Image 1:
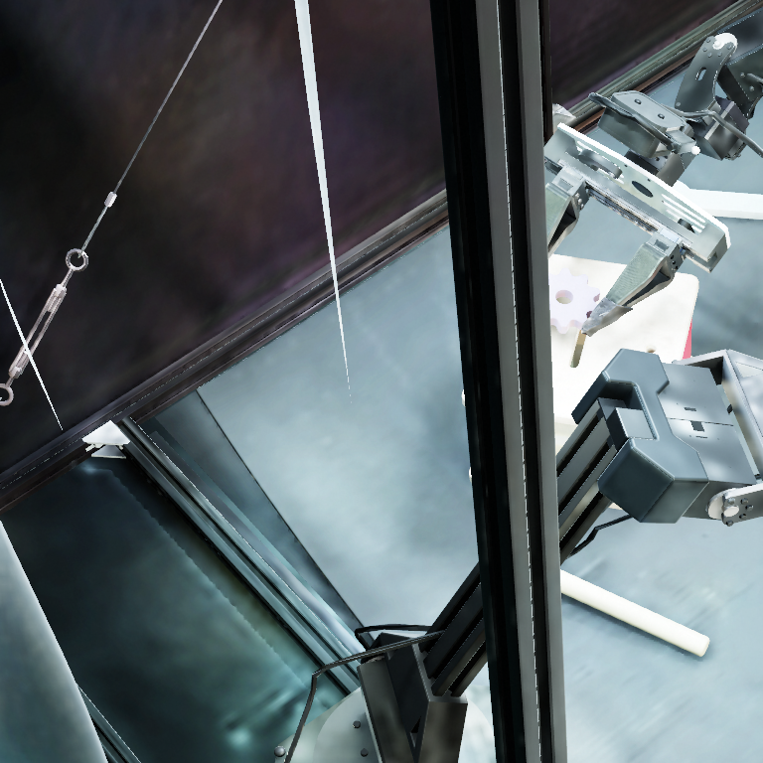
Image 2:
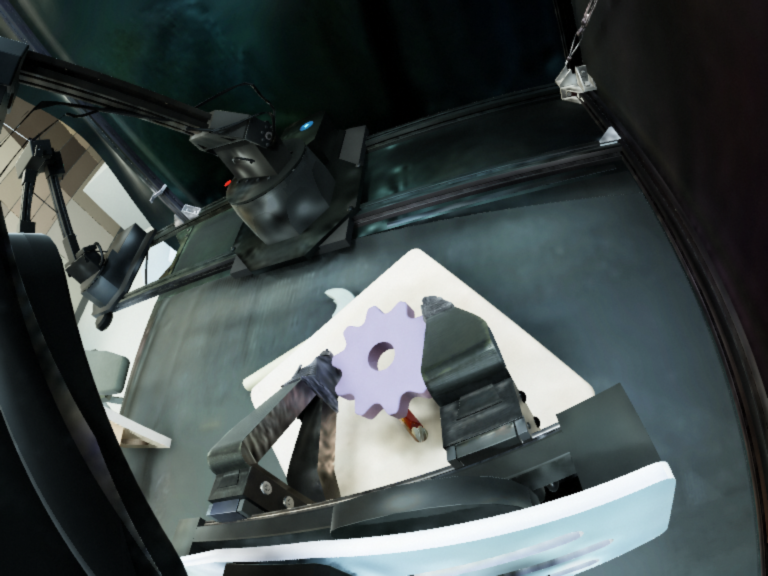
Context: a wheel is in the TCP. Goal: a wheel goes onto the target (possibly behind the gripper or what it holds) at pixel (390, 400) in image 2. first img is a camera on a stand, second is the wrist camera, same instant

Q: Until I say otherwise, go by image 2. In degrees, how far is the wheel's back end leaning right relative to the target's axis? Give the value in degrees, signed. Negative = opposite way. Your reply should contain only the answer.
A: -5
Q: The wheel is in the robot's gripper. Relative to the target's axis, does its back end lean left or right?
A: Left
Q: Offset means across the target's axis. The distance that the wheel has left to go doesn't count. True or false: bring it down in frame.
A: True
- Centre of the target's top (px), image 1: (581, 336)
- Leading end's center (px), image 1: (563, 304)
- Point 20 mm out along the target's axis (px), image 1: (581, 319)
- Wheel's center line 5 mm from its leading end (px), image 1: (563, 299)
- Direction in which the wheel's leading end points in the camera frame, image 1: [-0.03, 0.58, 0.81]
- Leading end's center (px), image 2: (390, 362)
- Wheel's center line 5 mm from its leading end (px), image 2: (385, 359)
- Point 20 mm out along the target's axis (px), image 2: (374, 387)
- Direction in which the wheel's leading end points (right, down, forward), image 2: [0.48, 0.48, 0.73]
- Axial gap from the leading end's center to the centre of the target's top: 31.3 mm
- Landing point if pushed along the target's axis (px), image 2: (414, 386)
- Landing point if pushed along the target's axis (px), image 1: (564, 330)
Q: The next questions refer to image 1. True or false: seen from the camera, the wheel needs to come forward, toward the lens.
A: True
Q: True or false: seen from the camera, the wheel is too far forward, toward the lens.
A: False
